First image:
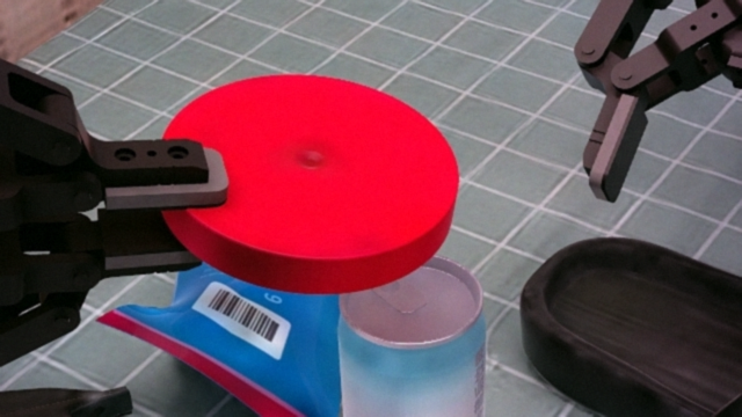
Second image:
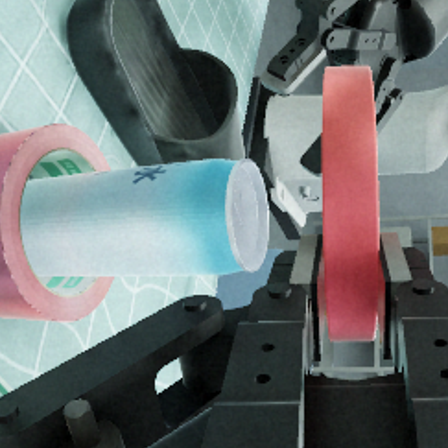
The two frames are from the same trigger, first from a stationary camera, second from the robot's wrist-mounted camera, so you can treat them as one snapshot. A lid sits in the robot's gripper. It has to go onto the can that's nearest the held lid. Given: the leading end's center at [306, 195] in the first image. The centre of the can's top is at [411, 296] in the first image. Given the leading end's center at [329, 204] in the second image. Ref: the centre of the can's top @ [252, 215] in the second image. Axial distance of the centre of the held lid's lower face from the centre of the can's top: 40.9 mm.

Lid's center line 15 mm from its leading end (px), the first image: [310, 159]
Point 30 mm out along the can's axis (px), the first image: [409, 226]
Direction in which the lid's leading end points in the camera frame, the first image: [-0.11, 0.77, 0.63]
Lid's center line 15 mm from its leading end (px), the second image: [371, 203]
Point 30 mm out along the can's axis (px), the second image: [319, 211]
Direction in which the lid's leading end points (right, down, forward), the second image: [-1.00, 0.02, 0.03]
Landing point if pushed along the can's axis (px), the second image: [222, 210]
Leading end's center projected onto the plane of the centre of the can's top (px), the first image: [313, 291]

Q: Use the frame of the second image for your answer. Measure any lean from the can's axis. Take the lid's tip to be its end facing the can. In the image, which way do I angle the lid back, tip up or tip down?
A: Tip down

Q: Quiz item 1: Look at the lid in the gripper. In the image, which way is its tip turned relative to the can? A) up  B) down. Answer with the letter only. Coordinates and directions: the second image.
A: A

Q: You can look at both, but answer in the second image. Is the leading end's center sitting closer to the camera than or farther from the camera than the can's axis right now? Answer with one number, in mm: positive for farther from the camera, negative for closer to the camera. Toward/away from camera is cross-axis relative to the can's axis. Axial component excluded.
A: -33.6

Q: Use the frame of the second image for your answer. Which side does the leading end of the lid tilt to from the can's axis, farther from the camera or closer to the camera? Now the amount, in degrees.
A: Closer, 9°

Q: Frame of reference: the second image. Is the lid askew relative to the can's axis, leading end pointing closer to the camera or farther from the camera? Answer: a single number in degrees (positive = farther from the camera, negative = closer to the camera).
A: -9

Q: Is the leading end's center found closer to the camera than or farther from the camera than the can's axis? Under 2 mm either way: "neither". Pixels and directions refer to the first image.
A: Farther

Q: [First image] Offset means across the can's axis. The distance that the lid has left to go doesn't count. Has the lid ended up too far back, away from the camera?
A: Yes
